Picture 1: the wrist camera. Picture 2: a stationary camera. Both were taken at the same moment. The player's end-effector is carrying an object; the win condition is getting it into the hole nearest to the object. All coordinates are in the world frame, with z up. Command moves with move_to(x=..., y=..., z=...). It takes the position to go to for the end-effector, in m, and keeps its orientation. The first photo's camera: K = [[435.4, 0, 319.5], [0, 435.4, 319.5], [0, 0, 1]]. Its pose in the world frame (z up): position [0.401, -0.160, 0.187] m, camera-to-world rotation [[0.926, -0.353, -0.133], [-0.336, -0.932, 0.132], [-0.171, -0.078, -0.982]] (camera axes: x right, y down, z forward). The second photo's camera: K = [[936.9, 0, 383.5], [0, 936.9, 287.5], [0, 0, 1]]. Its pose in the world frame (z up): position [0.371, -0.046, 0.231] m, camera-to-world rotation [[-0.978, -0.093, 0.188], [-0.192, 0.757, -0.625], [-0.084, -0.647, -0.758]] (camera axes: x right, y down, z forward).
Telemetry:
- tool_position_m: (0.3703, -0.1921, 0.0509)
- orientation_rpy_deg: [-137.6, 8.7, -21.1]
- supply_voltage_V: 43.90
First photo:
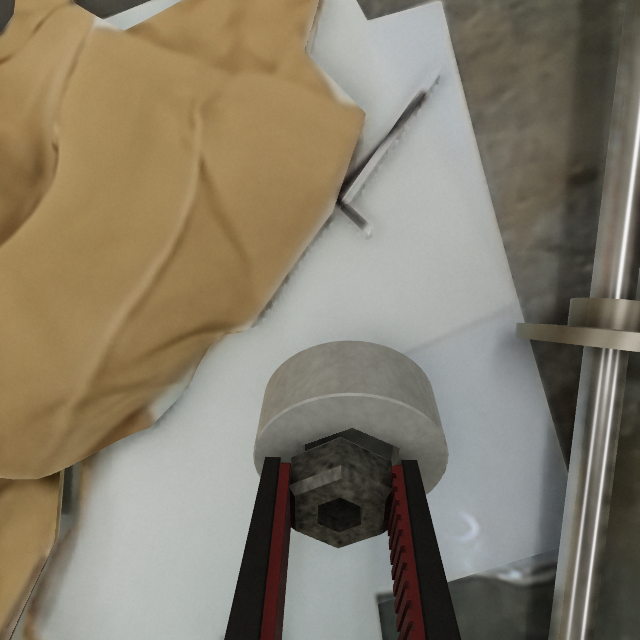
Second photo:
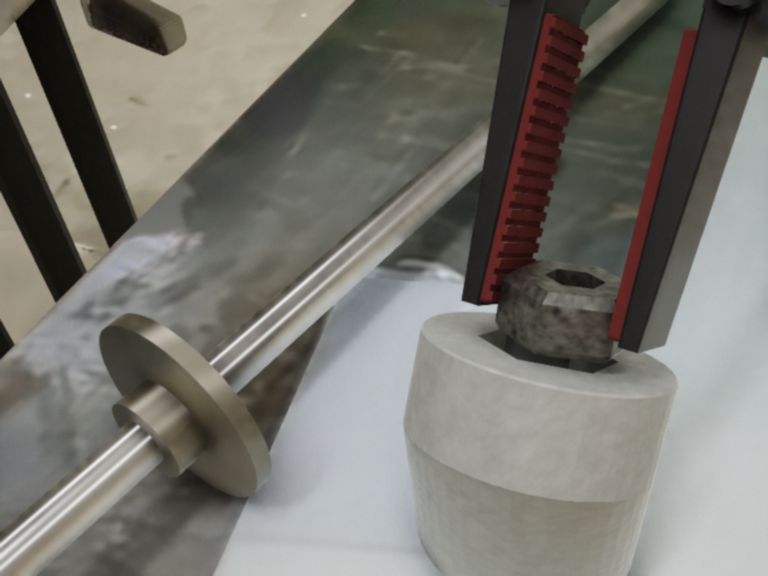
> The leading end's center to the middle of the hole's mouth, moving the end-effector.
move_to(x=0.3741, y=-0.1909, z=0.0473)
